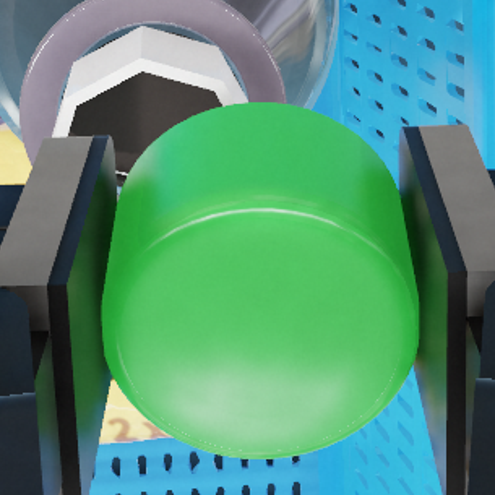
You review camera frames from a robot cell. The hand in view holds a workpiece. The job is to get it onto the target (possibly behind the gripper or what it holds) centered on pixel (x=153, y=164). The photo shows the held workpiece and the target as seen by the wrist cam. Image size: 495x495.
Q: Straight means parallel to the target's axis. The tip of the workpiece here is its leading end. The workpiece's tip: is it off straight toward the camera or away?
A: Toward, by 11°.

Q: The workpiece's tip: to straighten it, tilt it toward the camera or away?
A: Away, by 11°.

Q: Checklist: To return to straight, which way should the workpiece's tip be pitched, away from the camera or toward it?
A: The tip should be pitched 11° away from the camera.

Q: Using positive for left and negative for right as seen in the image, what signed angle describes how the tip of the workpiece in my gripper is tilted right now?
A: -4°

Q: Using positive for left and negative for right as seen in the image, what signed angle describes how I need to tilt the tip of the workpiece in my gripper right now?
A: 4°

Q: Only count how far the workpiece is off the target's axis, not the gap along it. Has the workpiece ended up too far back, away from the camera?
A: Yes

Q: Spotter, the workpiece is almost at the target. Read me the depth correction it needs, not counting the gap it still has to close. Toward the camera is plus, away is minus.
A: +3.0 mm

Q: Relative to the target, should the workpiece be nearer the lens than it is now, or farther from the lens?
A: Nearer

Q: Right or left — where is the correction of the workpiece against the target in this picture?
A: Left
